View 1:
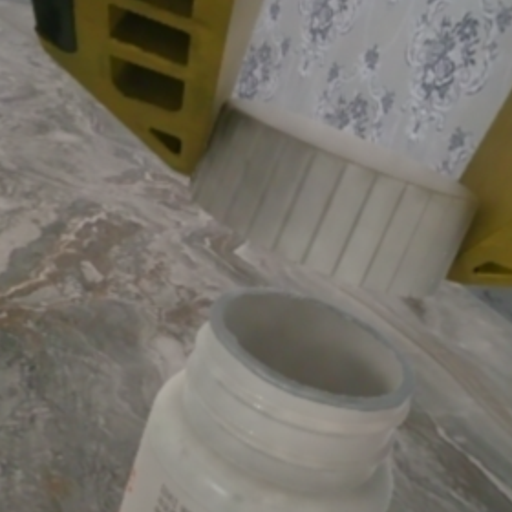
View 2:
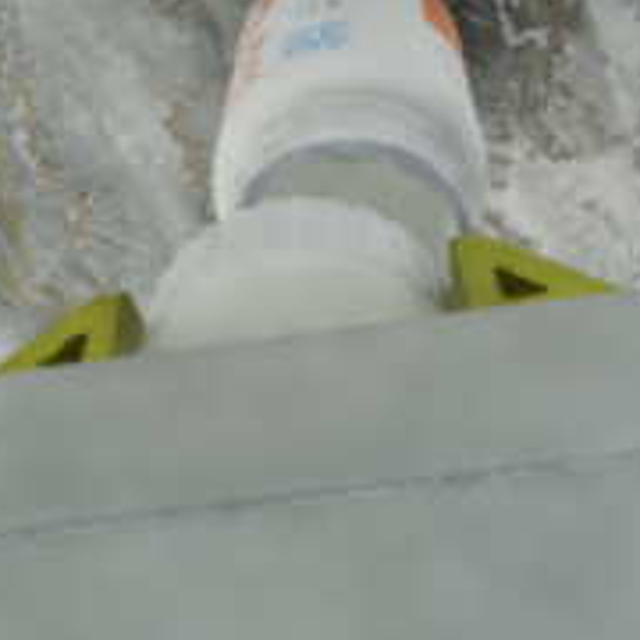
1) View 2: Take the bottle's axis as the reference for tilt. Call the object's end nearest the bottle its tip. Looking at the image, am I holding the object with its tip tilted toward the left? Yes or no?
Yes

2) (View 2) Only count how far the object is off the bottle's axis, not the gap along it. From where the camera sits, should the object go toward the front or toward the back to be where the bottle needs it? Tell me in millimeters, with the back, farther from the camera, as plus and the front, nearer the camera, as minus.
-3.5 mm

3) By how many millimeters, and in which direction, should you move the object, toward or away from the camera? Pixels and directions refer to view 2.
3.5 mm toward the camera

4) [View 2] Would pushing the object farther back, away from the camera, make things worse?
Yes

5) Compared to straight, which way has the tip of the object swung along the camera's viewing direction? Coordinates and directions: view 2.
Away from the camera

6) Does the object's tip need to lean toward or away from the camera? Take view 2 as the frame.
It needs to lean toward the camera.

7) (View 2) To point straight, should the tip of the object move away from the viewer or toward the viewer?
toward

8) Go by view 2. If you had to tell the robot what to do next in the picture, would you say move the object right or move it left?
I'd say move it right.
